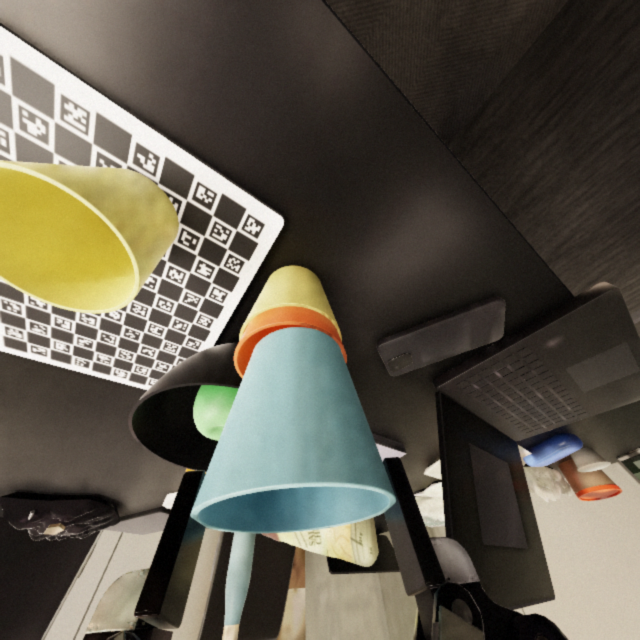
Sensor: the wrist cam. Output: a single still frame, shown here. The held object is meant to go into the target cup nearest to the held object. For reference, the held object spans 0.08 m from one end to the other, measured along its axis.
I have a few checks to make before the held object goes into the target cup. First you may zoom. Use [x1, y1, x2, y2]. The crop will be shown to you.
[90, 220, 420, 550]
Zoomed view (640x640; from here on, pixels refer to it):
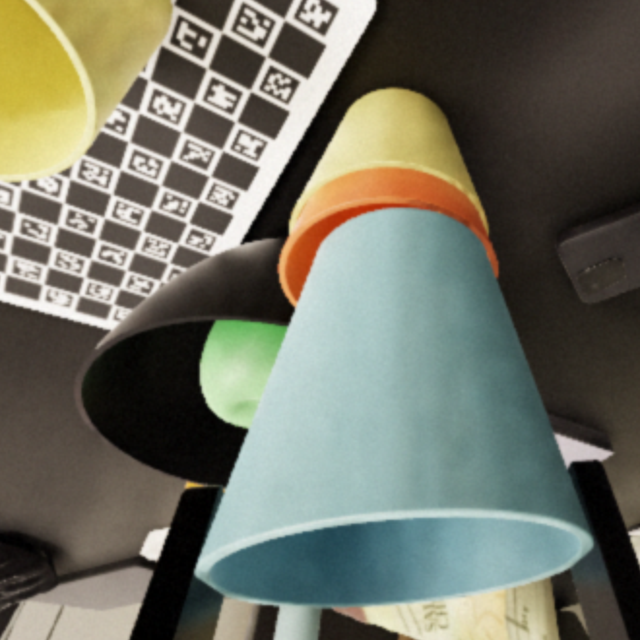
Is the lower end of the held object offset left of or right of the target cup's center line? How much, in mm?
Right, 4 mm
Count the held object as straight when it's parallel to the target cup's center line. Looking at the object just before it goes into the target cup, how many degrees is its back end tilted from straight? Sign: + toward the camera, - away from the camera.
-2°
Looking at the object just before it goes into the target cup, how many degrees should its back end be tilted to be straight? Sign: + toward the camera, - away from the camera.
+2°
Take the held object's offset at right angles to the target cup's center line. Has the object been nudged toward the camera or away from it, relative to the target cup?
Toward it
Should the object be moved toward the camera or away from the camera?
away from the camera
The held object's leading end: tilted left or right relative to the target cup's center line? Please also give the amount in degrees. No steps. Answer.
Left, 1°
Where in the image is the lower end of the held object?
[403, 267]
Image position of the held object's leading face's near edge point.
[406, 204]
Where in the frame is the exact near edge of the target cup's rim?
[392, 203]
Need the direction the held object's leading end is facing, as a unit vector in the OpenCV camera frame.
[-0.07, -0.65, 0.76]
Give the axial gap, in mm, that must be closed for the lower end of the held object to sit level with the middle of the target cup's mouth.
4 mm
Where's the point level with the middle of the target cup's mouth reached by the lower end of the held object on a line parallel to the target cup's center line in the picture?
[403, 259]
